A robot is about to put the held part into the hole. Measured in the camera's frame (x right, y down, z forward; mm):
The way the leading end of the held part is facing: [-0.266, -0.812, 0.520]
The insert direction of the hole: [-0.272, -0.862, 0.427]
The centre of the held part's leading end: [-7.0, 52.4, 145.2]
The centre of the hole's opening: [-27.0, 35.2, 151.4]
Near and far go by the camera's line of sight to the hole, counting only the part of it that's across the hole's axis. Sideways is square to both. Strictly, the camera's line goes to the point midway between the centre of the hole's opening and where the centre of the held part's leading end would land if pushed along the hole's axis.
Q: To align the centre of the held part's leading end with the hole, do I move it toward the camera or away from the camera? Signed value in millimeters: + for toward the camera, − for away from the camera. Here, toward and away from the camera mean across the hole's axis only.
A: +1
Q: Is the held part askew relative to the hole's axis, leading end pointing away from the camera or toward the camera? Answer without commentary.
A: Away
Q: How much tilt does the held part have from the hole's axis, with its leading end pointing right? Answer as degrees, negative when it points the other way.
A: +0.7
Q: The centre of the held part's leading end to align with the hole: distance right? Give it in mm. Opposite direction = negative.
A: -14
